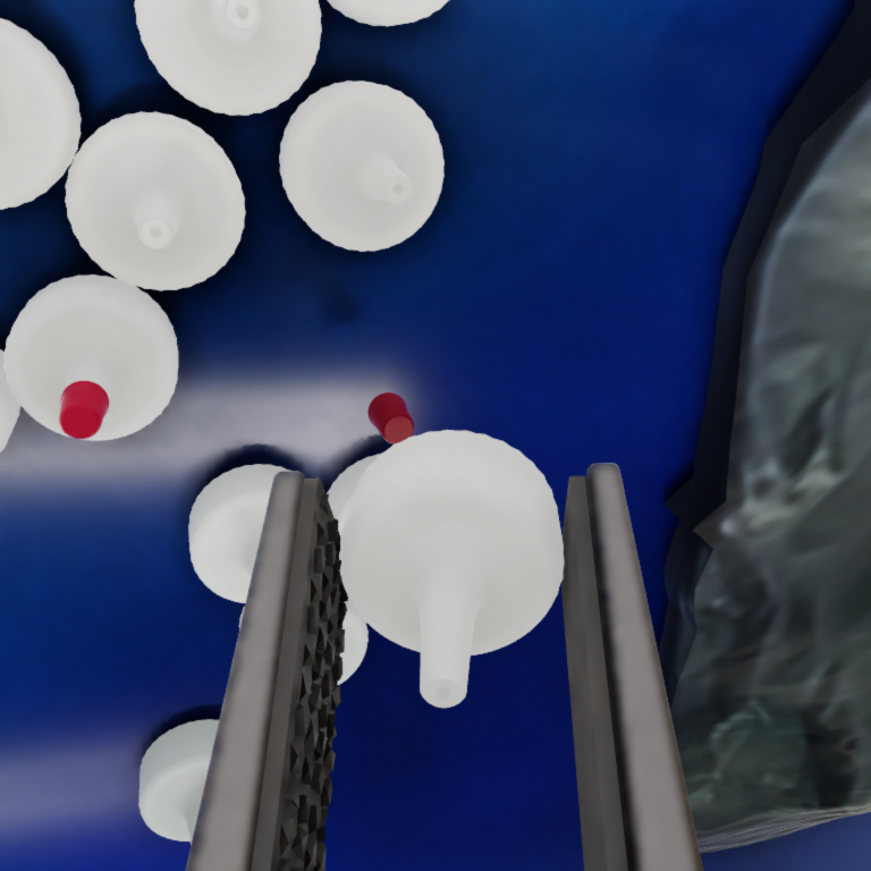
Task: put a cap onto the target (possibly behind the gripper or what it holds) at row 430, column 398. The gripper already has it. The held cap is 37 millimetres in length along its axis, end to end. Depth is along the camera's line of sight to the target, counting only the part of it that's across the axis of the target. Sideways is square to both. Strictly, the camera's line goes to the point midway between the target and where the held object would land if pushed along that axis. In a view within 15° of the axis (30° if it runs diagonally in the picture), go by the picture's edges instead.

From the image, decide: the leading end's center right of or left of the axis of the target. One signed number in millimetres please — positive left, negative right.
0

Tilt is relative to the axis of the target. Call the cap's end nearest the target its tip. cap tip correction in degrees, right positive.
-17

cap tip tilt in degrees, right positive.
17
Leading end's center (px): [453, 522]
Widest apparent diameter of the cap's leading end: 208 px
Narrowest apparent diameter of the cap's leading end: 177 px
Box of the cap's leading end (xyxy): [349, 428, 557, 606]
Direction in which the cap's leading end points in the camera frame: [0.05, -0.43, 0.90]
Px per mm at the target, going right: 5.0
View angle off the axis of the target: 28 deg
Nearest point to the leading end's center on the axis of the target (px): [455, 523]
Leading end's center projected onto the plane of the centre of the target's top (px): [397, 429]
